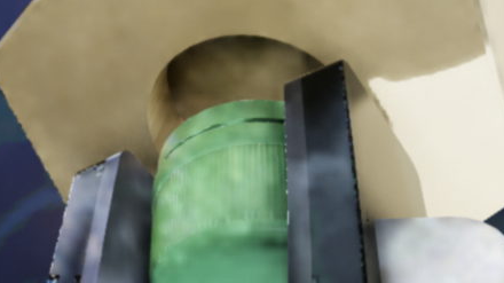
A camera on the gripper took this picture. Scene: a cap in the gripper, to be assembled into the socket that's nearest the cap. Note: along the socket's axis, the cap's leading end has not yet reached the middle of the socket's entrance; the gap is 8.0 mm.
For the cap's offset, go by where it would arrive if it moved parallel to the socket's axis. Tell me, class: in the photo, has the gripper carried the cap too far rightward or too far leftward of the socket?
It has carried it too far rightward.
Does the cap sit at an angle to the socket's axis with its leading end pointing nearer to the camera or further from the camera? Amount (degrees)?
Nearer, 9 degrees
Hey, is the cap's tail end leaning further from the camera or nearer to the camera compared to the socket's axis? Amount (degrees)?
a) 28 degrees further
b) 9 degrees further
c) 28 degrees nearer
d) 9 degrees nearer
b
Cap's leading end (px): (255, 167)
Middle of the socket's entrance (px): (251, 128)
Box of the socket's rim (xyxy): [147, 35, 358, 210]
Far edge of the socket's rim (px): (231, 206)
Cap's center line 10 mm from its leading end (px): (258, 230)
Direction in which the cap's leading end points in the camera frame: [-0.02, -0.68, 0.73]
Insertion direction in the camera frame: [0.16, -0.52, 0.84]
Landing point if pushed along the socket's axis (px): (264, 131)
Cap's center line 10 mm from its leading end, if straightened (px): (243, 219)
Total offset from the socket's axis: 1.9 mm
